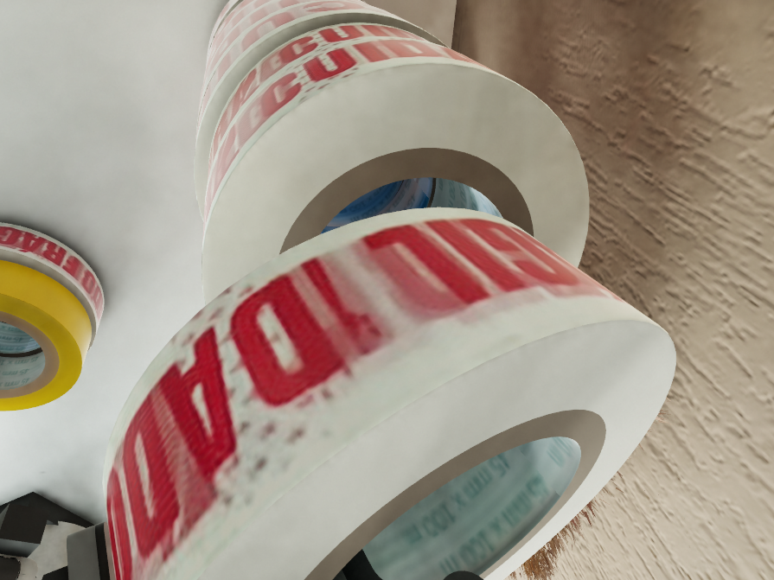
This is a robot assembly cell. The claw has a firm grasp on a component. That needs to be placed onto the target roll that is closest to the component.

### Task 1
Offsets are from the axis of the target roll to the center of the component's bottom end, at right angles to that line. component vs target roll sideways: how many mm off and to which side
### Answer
28.9 mm, left
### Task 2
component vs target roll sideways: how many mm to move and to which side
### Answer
28.9 mm, right
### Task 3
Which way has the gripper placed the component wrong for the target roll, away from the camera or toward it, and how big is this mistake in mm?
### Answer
Away from the camera, 8.7 mm.
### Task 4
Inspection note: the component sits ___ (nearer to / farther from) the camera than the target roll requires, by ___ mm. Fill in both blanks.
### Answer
Farther from, 8.7 mm
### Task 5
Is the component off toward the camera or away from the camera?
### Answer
away from the camera
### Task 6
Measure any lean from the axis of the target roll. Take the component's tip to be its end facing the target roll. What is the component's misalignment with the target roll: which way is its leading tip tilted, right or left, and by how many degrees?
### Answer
Left, 13 degrees
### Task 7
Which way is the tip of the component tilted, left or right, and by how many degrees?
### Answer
Left, 13 degrees
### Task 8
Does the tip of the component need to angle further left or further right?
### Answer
Further right
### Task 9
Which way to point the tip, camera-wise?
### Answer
Away from the camera.
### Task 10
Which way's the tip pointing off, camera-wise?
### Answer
Toward the camera.
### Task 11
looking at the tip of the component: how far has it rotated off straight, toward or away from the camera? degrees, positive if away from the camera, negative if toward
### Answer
-7°
